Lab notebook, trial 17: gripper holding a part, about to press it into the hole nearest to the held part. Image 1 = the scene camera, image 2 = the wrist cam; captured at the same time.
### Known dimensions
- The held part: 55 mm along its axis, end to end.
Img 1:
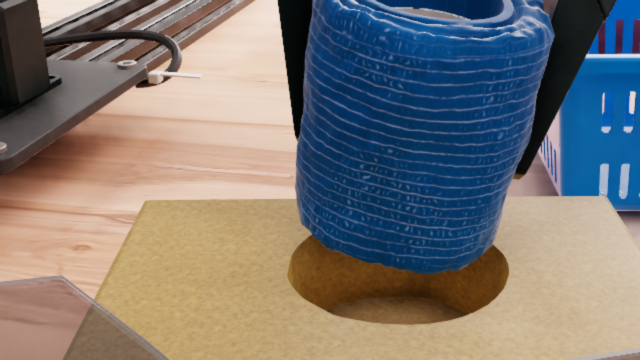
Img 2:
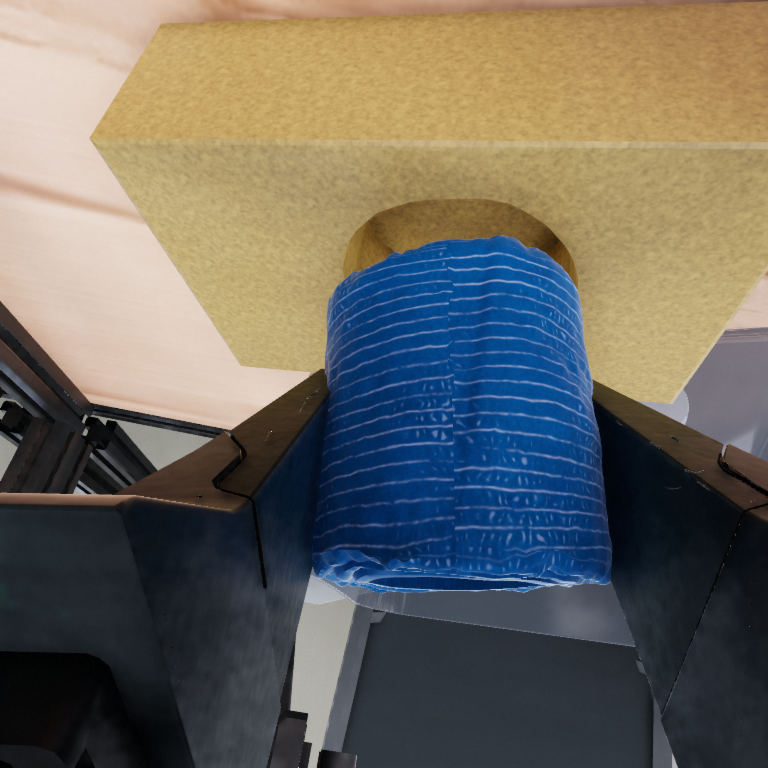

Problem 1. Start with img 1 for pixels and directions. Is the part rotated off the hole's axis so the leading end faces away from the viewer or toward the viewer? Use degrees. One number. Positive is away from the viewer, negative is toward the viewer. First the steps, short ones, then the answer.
If it were straight, the part would be seen about 63° from end-on
It's seen about 58° from end-on
Its back end leans 63 - 58 = 5° toward the viewer, so its leading end points away from the viewer
Answer: +5

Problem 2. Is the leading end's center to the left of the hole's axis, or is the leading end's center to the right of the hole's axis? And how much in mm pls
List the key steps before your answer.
Leading end at (395, 216), hole at (396, 263)
Gap along the axis ≈ 9.2 mm
Pushed straight in, it lands at (395, 250)
Its miss has a component of 1.2 px to the left
Scale that way ≈ 4.21 px/mm
Offset = 1.2 / 4.21 = 0.3 mm
Answer: left, 0.3 mm

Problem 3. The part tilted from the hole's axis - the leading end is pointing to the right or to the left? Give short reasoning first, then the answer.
Leading end at (395, 216)
50 mm back along its center line: (430, 15)
If it were straight, that would be at (398, 6)
The difference has a component of 32.0 px to the right
At about 4.79 px/mm, that's 32.0 / 4.79 = 6.7 mm
Its back end leans asin(6.7 / 50) = 8° that way, so its leading end points to the left
Answer: left

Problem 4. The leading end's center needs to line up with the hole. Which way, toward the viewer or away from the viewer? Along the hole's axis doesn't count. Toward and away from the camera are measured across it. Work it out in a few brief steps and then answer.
Img 1: leading end at (395, 216), hole at (396, 263)
Img 2: leading end at (449, 302), hole at (454, 285)
Let g be the gap along the axis, d the offset away from img 1's camera, and s the offset to the right in img 1
s ≈ -0.3 mm
In img 1 it looks 11.0 mm out along the axis: 0.87 g + 0.5 d = 11.0
In img 2 it looks 3.4 mm out along the axis: 0.78 g - 0.63 d - 0.03 s = 3.4
Solving: g = 9.2 mm, d = 6.0 mm
Answer: toward
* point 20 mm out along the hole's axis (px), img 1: (397, 185)
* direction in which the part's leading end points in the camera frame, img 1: [-0.10, 0.86, 0.51]
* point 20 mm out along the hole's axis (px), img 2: (443, 362)
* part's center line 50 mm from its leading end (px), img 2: (455, 557)
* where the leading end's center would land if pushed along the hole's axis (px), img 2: (454, 267)
